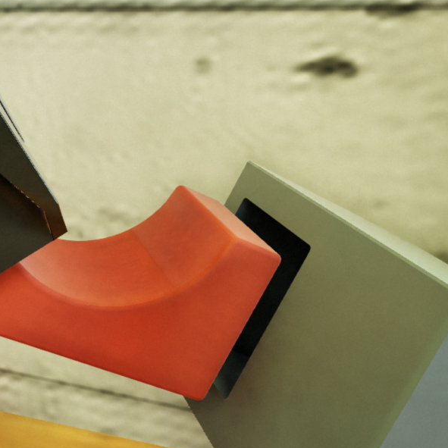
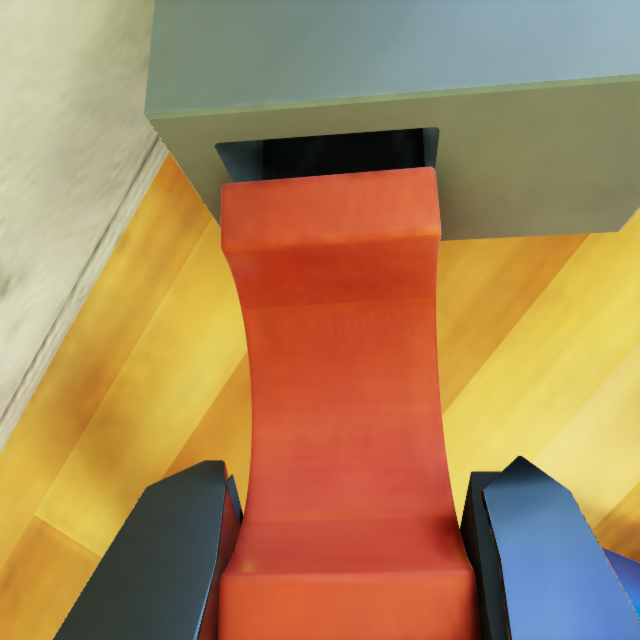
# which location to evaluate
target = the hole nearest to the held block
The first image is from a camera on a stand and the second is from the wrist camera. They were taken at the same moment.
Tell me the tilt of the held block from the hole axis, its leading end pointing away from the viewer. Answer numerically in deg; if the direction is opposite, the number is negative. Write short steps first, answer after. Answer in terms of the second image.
If it were straight, the held block would be seen about 64° from end-on
It's seen about 64° from end-on
Its back end leans 64 - 64 = 0°
So: 0

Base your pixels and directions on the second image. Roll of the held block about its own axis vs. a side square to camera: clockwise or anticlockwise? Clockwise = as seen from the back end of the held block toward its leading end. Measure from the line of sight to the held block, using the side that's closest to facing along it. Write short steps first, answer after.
Across its leading end, its midline runs from [243, 224] to [427, 210]
Square to the camera, that would run from [242, 222] to [426, 212]
So it's rolled about 3° anticlockwise
So: Anticlockwise

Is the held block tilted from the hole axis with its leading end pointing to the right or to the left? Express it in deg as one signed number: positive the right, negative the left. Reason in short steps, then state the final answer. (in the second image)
Leading end at [333, 217]
50 mm back along its center line: [349, 550]
If it were straight, that would be at [336, 550]
The difference has a component of 12.8 px to the right
At about 7.29 px/mm, that's 12.8 / 7.29 = 1.8 mm
Its back end leans asin(1.8 / 50) = 2° that way, so its leading end points to the left
So: -2

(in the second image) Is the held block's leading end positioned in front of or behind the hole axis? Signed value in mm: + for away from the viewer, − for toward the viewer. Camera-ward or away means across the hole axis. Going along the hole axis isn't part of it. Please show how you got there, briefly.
The second image: leading end at [333, 217], hole at [335, 190]
The first image: leading end at [213, 295], hole at [235, 290]
Let g be the gap along the axis, d the offset away from the second image's camera, and s the offset to the right in the second image
s ≈ -0.2 mm
In the second image it looks 4.3 mm out along the axis: 0.88 g + 0.48 d = 4.3
In the first image it looks 2.5 mm across the axis (down is positive): 0.95 d + 0.3 s = 2.5
Solving: g = 3.4 mm, d = 2.7 mm
So: 2.7

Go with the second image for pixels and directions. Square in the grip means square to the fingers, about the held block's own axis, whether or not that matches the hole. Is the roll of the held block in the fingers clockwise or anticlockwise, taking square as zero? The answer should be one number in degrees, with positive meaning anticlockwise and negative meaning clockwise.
1

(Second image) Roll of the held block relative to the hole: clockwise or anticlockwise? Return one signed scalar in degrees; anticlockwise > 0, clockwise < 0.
-1
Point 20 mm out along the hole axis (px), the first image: [143, 250]
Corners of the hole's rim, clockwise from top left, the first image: [244, 196], [312, 247], [225, 401], [174, 325]
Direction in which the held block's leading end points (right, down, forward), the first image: [0.85, 0.37, 0.37]
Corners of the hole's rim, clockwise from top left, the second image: [212, 143], [440, 126], [428, 226], [261, 235]
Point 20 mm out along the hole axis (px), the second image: [336, 311]
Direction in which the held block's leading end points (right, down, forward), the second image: [-0.04, -0.96, 0.27]
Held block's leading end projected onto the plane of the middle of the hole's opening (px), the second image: [333, 198]
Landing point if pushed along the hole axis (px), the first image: [228, 301]

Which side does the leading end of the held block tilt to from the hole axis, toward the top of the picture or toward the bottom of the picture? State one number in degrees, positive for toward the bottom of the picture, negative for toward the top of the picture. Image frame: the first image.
-1
